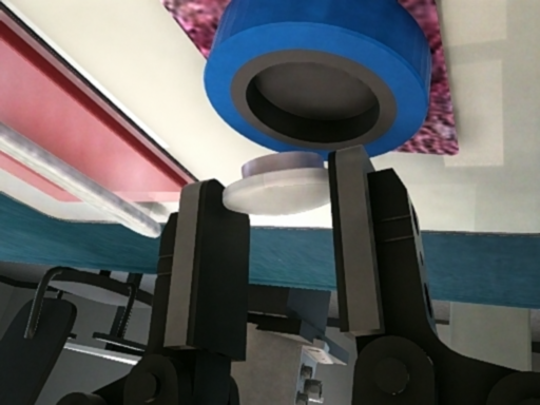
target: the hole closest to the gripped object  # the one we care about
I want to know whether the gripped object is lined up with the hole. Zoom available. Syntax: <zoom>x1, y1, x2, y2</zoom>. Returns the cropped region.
<zoom>110, 0, 400, 290</zoom>
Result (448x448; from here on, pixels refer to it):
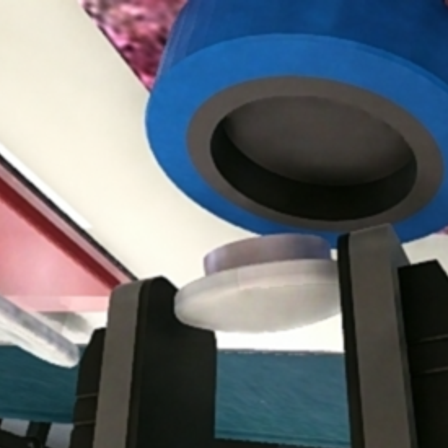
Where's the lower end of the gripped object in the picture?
[266, 254]
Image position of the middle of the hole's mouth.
[311, 165]
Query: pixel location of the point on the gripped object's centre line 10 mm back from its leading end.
[275, 319]
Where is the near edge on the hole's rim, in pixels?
[327, 98]
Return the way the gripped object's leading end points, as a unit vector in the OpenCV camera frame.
[-0.12, -0.97, 0.20]
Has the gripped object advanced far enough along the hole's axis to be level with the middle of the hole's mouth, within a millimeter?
no
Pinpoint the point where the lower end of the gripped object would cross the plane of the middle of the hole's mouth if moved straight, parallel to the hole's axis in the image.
[280, 190]
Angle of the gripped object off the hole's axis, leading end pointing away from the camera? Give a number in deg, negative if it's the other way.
-11.0
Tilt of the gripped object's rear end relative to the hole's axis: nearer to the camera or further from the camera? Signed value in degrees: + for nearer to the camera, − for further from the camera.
-11.0
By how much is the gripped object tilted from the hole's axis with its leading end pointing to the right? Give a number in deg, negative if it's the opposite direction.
-18.5
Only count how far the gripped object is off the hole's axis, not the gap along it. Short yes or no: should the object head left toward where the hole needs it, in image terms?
No
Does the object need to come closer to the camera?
Yes.
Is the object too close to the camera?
No.
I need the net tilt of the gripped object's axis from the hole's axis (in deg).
21.4
